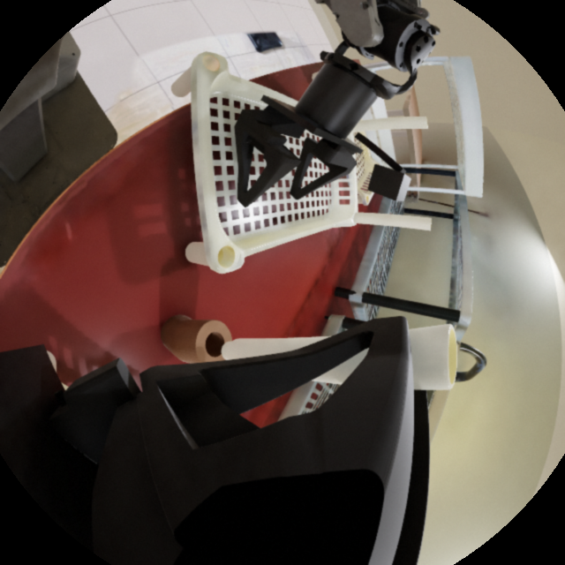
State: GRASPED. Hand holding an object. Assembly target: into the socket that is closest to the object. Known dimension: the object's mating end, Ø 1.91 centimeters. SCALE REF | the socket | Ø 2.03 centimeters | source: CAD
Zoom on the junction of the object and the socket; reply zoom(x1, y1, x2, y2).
zoom(190, 270, 320, 400)
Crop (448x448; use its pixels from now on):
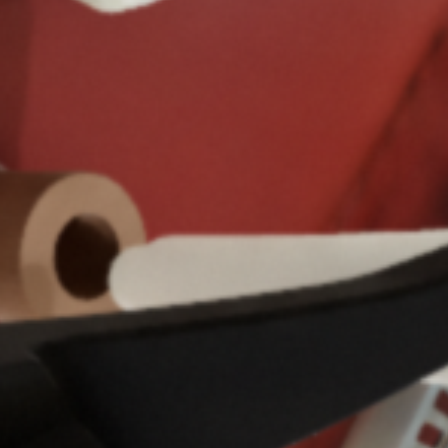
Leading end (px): (140, 279)
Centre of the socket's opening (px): (88, 256)
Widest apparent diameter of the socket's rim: 88 px
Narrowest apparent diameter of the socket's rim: 67 px
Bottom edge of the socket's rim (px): (83, 300)
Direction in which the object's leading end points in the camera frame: [-0.63, 0.20, 0.75]
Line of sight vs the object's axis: 26°
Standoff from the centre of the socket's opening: 1.83 cm
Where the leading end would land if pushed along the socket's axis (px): (85, 272)

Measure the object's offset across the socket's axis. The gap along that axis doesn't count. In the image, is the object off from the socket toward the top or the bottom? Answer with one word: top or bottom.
bottom

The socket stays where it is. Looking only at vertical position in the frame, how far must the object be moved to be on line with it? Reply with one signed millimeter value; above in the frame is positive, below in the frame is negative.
+3.7 mm

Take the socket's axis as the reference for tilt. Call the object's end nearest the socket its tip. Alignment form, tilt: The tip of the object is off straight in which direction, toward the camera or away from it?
The tip is off straight by 19° away from the camera.

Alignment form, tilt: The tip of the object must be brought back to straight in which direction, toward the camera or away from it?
The tip must be brought back 19° toward the camera.

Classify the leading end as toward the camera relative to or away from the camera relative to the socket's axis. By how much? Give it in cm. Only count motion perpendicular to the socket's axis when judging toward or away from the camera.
Toward, 0.04 cm

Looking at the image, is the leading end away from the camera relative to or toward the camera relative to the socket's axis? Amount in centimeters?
Toward, 0.04 cm
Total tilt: 19°
